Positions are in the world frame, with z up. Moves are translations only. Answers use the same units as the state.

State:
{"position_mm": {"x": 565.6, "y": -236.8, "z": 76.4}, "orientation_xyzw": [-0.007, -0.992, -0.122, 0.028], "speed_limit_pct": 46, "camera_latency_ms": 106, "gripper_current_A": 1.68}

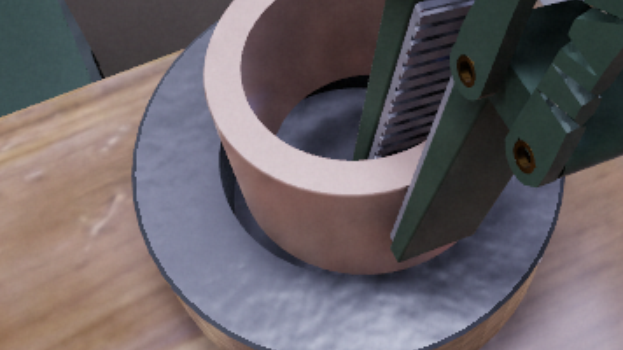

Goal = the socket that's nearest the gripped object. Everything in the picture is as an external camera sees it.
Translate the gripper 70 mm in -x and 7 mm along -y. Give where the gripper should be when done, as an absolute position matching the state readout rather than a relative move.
{"x": 495.6, "y": -243.8, "z": 76.4}
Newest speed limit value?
46%
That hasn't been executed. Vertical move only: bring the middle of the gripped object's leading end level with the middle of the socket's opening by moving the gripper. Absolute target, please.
{"x": 565.6, "y": -236.8, "z": 71.5}
